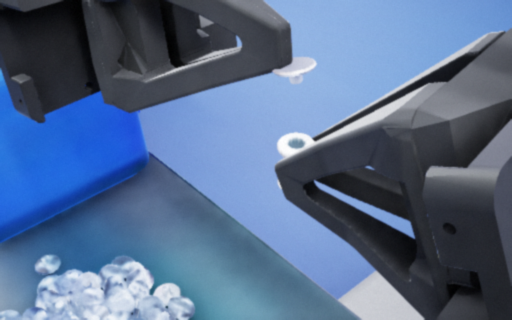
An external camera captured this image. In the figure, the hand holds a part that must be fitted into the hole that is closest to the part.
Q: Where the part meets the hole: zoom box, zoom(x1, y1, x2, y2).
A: zoom(190, 30, 320, 160)
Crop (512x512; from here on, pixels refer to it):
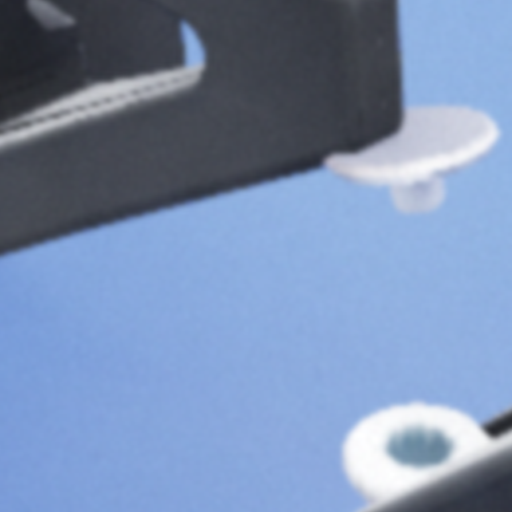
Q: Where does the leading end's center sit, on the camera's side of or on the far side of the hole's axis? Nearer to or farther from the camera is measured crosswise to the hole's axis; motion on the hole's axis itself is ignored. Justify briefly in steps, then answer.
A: Leading end at [419, 206], hole at [419, 447]
Gap along the axis ≈ 23.1 mm
Pushed straight in, it lands at [419, 431]
Its miss has a component of 16.9 px away from the camera
Scale that way ≈ 6.58 px/mm
Offset = 16.9 / 6.58 = 2.6 mm
Answer: far side
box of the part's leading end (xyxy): [394, 196, 444, 216]
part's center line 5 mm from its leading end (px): [411, 149]
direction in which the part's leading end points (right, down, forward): [0.17, 0.87, 0.47]
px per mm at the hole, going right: 11.3
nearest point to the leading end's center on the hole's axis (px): [418, 221]
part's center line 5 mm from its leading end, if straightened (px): [419, 152]
